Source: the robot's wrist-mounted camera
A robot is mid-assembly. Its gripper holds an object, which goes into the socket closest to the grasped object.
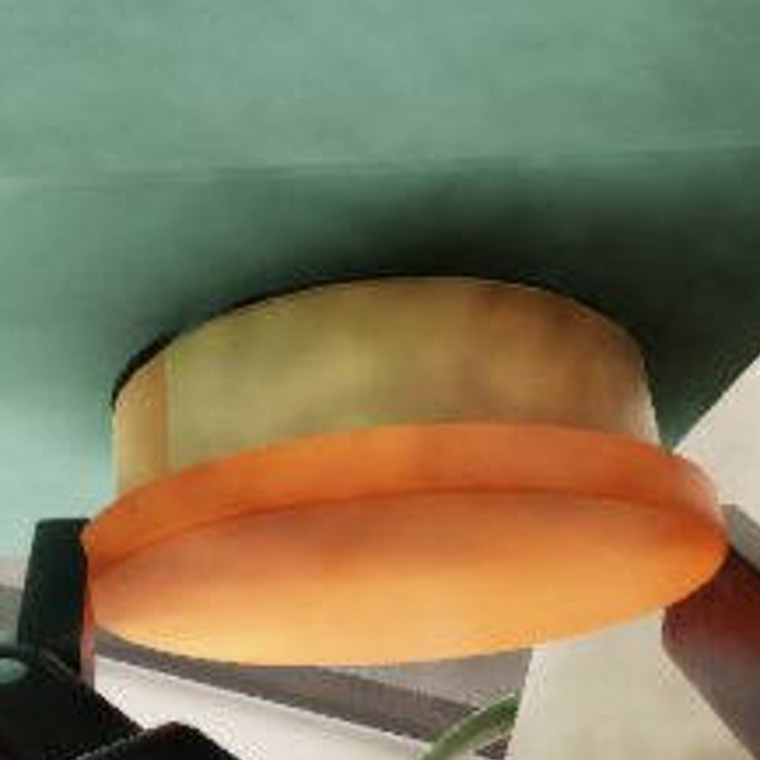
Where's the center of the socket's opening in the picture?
(368, 404)
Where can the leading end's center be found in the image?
(368, 400)
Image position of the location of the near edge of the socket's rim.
(357, 275)
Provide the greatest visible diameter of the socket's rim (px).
535
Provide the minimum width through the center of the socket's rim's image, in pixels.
217
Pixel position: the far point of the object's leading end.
(375, 486)
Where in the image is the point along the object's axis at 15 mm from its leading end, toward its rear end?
(379, 505)
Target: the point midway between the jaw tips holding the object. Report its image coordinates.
(367, 546)
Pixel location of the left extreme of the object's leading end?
(122, 426)
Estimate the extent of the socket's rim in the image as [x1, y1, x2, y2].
[111, 272, 644, 493]
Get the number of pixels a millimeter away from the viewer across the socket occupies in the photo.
2.9
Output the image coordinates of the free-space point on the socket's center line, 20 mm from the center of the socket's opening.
(380, 543)
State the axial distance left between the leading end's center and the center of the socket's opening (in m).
0.0010
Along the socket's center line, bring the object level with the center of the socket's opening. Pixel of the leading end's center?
(367, 393)
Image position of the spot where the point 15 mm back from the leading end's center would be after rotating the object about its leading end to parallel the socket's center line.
(377, 505)
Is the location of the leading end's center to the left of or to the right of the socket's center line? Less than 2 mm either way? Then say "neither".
neither
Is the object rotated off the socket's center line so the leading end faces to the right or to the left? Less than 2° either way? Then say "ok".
ok
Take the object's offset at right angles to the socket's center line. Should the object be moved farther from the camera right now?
Yes
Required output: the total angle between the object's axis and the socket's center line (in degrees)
1
